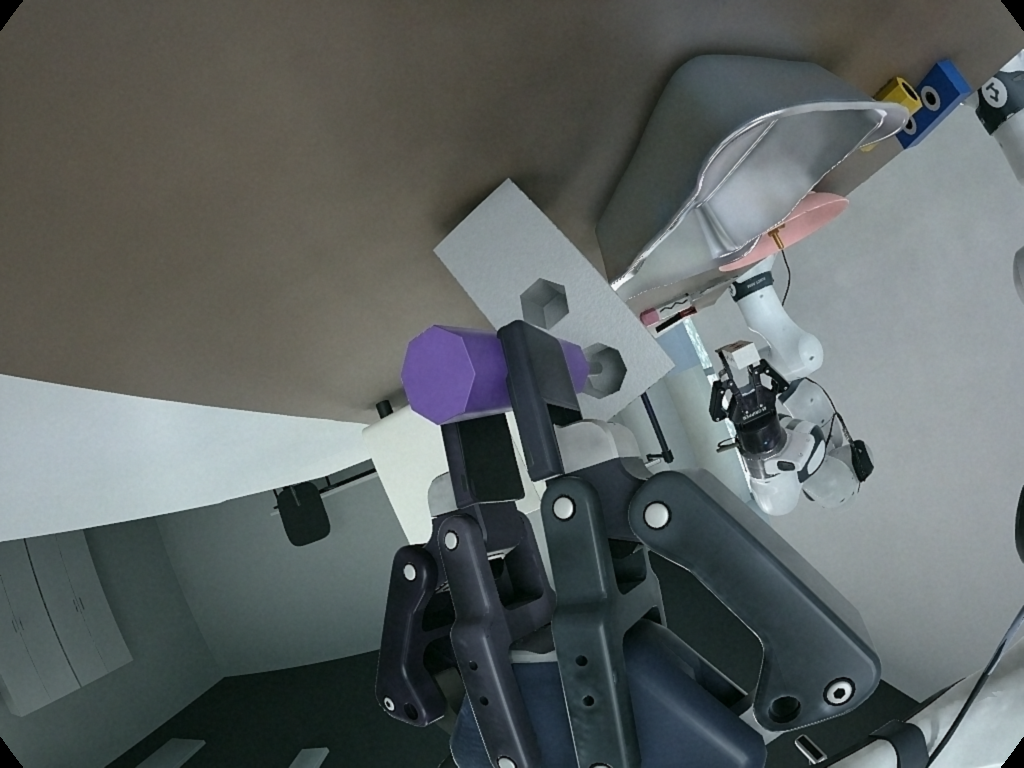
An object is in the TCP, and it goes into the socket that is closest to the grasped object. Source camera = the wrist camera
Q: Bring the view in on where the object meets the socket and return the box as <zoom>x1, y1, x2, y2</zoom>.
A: <zoom>530, 290, 650, 410</zoom>
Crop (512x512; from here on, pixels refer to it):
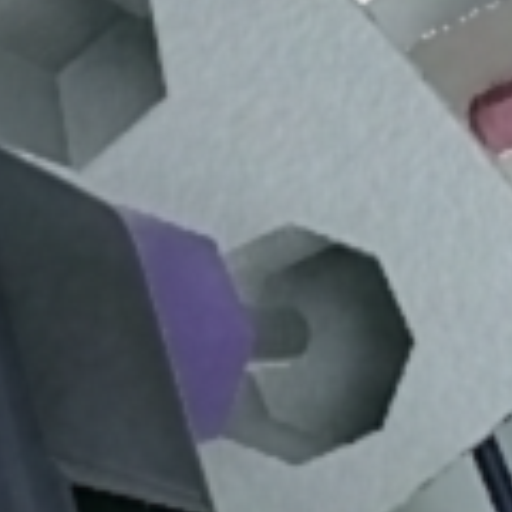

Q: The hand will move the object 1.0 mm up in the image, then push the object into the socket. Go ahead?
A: Not yet. That move goes the wrong way. Tilt the object's rear end 11° right, pivoting on its leading end. Shift the object 1.0 mm down in the image. Then guide it straight in.

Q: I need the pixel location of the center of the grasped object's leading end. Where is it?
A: (283, 334)

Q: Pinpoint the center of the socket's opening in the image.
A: (293, 344)

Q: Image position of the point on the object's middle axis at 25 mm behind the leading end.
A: (184, 338)

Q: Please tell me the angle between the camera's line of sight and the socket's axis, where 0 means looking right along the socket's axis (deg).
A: 8°

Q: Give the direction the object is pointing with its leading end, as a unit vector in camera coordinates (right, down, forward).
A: [0.52, -0.05, 0.85]

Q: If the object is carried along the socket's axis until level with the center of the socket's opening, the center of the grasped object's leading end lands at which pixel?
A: (288, 334)
